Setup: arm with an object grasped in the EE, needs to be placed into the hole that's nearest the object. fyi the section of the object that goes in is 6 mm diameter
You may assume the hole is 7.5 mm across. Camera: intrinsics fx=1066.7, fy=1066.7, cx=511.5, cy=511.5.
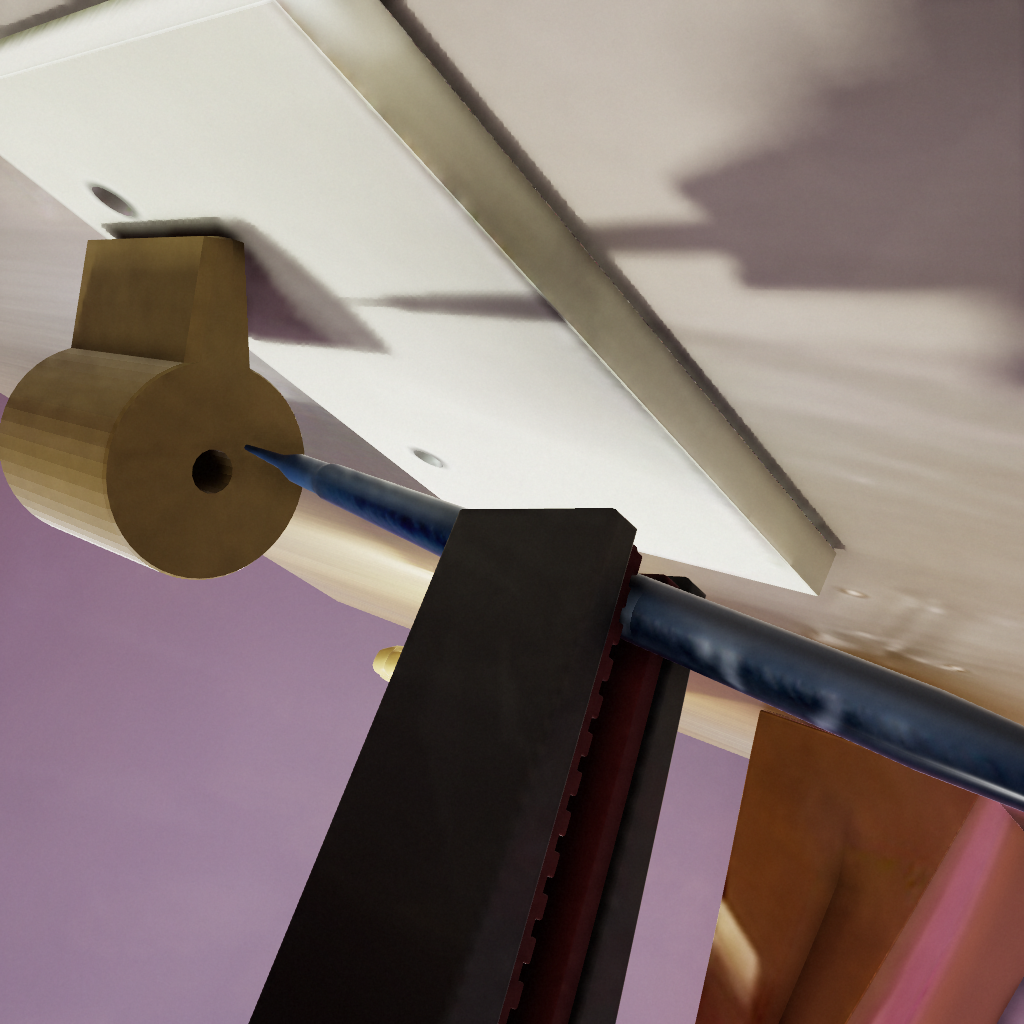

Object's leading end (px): [246, 447]
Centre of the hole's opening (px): [212, 471]
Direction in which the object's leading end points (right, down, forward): [-0.66, -0.24, 0.71]
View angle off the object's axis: 30°
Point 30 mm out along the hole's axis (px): [314, 498]
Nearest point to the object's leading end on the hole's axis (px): [218, 473]
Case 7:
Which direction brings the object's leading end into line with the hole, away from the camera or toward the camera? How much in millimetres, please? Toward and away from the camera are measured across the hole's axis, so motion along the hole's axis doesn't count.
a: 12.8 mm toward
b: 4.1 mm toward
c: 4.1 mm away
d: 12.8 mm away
b
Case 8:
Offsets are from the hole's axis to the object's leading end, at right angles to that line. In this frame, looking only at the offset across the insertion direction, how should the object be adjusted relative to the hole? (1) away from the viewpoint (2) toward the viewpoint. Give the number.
2
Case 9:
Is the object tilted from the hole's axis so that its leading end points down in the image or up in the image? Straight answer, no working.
Up
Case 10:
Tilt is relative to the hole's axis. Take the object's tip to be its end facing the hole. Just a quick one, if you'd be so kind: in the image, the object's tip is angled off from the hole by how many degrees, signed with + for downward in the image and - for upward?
-5°
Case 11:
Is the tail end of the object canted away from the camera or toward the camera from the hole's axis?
Toward
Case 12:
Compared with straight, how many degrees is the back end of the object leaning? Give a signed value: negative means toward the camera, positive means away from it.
-2°
